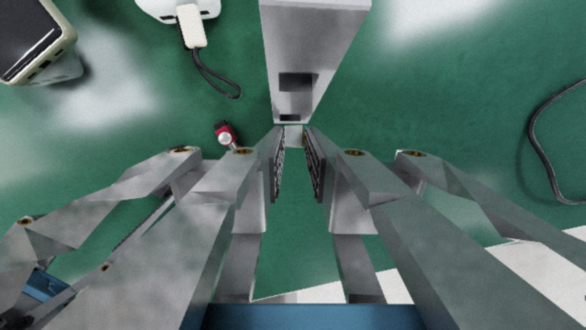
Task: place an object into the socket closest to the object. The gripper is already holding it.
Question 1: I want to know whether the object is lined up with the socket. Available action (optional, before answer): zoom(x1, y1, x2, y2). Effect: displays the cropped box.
zoom(250, 80, 350, 180)
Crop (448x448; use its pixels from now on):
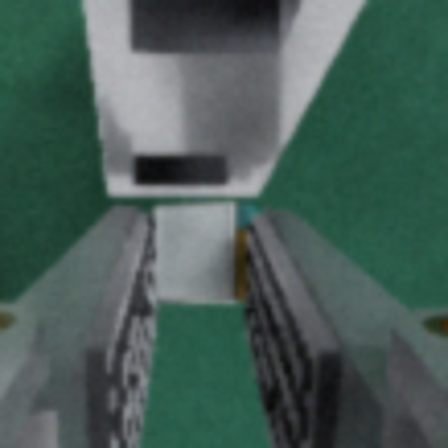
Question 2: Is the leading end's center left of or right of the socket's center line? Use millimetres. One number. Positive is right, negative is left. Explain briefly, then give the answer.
Leading end at [208, 205], socket at [183, 171]
Gap along the axis ≈ 7.3 mm
Pushed straight in, it lands at [207, 166]
Its miss has a component of 24.0 px right
Scale that way ≈ 5.51 px/mm
Offset = 24.0 / 5.51 = 4.4 mm
Final answer: 4.4
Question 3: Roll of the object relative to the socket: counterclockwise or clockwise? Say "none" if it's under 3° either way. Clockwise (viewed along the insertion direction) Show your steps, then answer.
Across its leading end, its midline runs from [164, 208] to [253, 203]
Matched to the socket, that would run from [162, 207] to [253, 204]
So it's rolled about 20° counterclockwise
Final answer: counterclockwise
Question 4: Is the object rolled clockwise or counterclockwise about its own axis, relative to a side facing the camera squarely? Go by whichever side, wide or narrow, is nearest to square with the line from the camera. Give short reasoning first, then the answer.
Across its leading end, its midline runs from [164, 208] to [253, 203]
Square to the camera, that would run from [162, 207] to [253, 204]
So it's rolled about 14° counterclockwise
Final answer: counterclockwise
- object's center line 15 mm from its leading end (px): [210, 290]
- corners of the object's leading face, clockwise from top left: [151, 204], [244, 199], [260, 207], [177, 211]
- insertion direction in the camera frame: [-0.02, -1.00, 0.05]
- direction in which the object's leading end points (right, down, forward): [-0.03, -0.99, -0.13]
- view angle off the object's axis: 85°
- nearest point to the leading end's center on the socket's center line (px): [184, 210]
